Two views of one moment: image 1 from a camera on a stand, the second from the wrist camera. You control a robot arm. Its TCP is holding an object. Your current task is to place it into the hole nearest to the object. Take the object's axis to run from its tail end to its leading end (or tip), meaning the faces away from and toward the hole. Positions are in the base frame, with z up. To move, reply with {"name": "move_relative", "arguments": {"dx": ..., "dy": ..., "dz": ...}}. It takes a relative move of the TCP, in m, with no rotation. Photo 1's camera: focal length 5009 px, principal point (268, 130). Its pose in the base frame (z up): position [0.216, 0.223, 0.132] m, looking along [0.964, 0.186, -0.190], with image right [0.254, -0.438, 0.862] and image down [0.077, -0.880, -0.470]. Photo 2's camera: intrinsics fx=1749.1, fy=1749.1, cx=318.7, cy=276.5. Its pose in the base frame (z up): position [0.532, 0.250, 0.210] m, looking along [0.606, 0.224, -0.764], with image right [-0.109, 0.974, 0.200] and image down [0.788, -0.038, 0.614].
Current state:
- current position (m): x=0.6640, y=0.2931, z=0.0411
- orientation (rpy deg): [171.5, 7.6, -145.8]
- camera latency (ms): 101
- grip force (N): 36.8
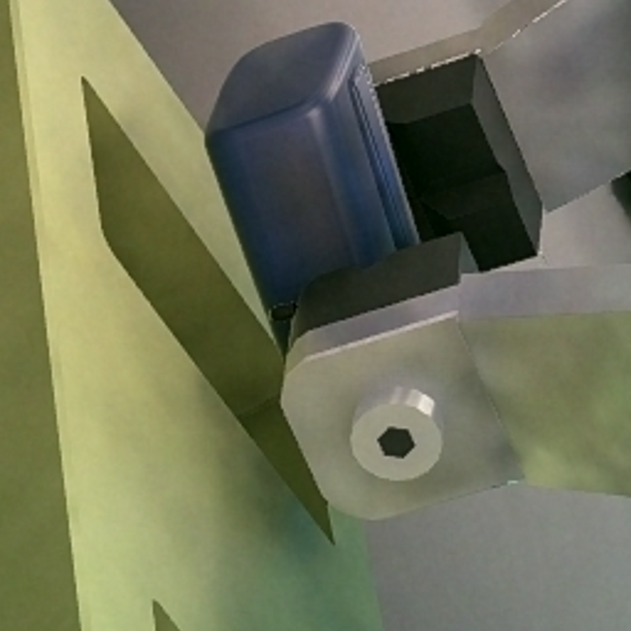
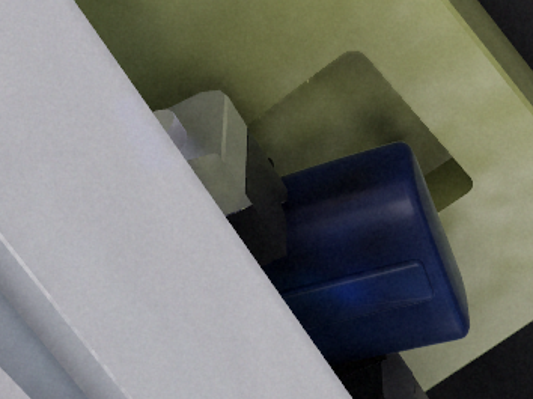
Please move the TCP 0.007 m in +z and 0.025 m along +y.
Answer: {"name": "move_relative", "arguments": {"dx": 0.0000, "dy": 0.0250, "dz": 0.0070}}

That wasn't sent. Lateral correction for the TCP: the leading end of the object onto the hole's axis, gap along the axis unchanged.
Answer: {"name": "move_relative", "arguments": {"dx": -0.0002, "dy": 0.0002, "dz": 0.0000}}

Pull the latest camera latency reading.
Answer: 101 ms
